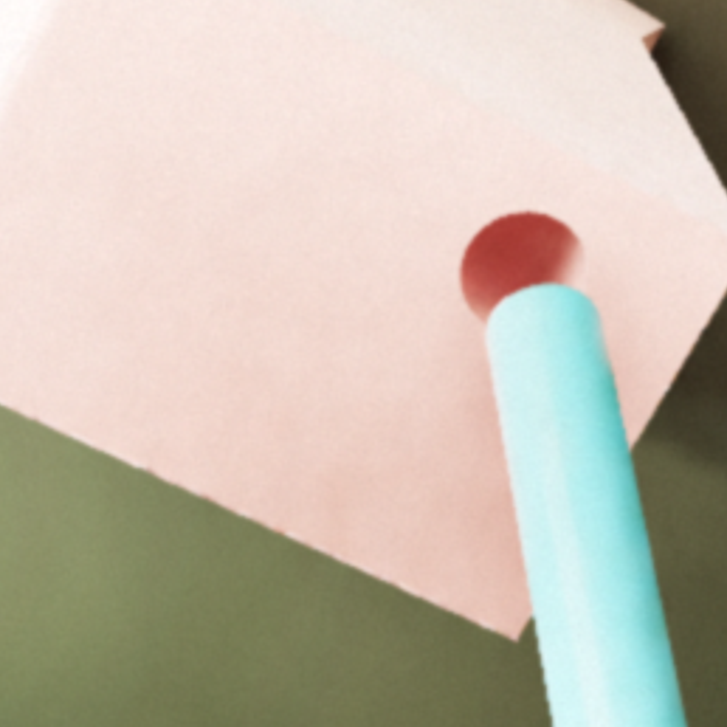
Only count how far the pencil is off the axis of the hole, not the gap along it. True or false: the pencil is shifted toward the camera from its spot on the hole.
True
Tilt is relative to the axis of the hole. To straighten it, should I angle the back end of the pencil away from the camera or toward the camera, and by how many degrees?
Toward the camera, 24 degrees
